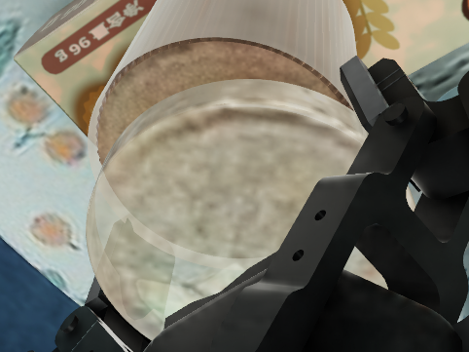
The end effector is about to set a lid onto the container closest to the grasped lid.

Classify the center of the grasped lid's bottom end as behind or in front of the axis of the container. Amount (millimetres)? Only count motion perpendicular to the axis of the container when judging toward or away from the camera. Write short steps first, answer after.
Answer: Leading end at (248, 221), container at (223, 160)
Gap along the axis ≈ 16.6 mm
Pushed straight on, it lands at (254, 182)
Its miss has a component of 16.1 px away from the viewer
Scale that way ≈ 2.87 px/mm
Offset = 16.1 / 2.87 = 5.6 mm
=> 5.6 mm behind

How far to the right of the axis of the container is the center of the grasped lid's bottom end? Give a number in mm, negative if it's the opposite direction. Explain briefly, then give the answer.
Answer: Leading end at (248, 221), container at (223, 160)
Gap along the axis ≈ 16.6 mm
Pushed straight on, it lands at (254, 182)
Its miss has a component of 33.8 px to the right
Scale that way ≈ 3.61 px/mm
Offset = 33.8 / 3.61 = 9.4 mm
=> 9.4

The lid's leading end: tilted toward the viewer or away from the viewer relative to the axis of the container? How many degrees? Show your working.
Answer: Leading end at (248, 221)
10 mm back along its center line: (248, 246)
If it were straight, that would be at (244, 248)
The difference has a component of 2.9 px toward the viewer
At about 3.03 px/mm, that's 2.9 / 3.03 = 1.0 mm
Its back end leans asin(1.0 / 10) = 6° that way, so its leading end points away from the viewer
=> 6° away

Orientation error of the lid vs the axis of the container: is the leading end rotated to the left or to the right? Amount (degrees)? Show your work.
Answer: Leading end at (248, 221)
10 mm back along its center line: (248, 246)
If it were straight, that would be at (244, 248)
The difference has a component of 3.2 px to the right
At about 4.11 px/mm, that's 3.2 / 4.11 = 0.8 mm
Its back end leans asin(0.8 / 10) = 5° that way, so its leading end points to the left
=> 5° left

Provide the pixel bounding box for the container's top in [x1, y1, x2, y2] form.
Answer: [96, 39, 361, 259]

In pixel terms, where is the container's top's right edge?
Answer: (359, 186)

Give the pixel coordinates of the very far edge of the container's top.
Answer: (207, 257)

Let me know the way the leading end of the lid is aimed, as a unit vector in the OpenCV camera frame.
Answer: [0.12, -0.41, 0.90]
